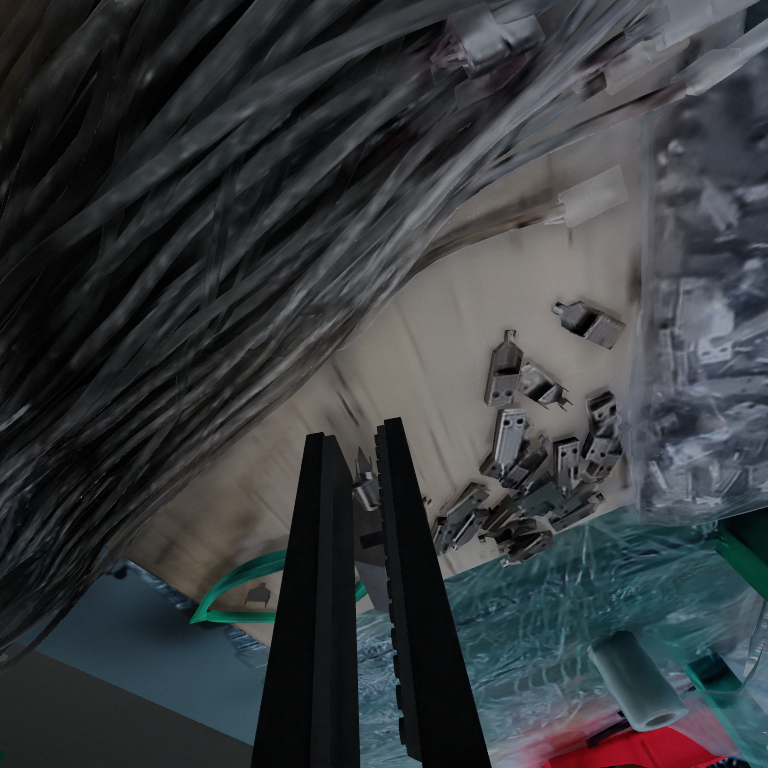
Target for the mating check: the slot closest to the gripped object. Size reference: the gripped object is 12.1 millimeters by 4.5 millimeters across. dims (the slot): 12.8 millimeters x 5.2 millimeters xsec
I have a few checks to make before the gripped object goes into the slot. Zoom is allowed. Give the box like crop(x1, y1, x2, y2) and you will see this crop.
crop(280, 380, 520, 620)
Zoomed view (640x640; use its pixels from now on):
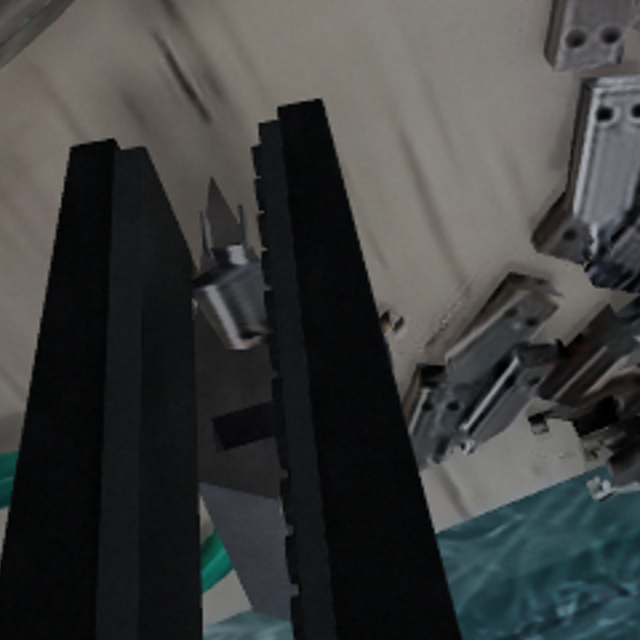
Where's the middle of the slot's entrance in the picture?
(260, 421)
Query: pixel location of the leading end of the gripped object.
(271, 325)
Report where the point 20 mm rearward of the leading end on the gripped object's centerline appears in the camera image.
(246, 275)
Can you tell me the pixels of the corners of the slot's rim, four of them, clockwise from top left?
(211, 418), (302, 391), (310, 425), (216, 453)
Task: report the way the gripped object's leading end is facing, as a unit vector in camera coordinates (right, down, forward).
[0.14, 0.54, 0.83]
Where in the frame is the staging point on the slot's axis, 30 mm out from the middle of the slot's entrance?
(206, 276)
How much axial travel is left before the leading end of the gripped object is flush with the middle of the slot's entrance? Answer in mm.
11.7 mm
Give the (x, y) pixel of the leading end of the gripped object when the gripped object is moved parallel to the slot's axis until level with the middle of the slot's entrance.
(288, 378)
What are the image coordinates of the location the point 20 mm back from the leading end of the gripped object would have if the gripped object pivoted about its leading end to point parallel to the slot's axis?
(238, 222)
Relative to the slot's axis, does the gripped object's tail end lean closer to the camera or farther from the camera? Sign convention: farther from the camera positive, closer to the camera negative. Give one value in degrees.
-20.3
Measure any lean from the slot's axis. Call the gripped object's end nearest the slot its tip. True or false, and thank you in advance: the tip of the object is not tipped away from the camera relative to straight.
False
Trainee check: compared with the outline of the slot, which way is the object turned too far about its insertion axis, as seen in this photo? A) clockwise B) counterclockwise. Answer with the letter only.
A
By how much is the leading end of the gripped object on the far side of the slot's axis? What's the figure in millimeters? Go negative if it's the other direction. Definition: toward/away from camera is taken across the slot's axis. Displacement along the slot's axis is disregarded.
+4.6
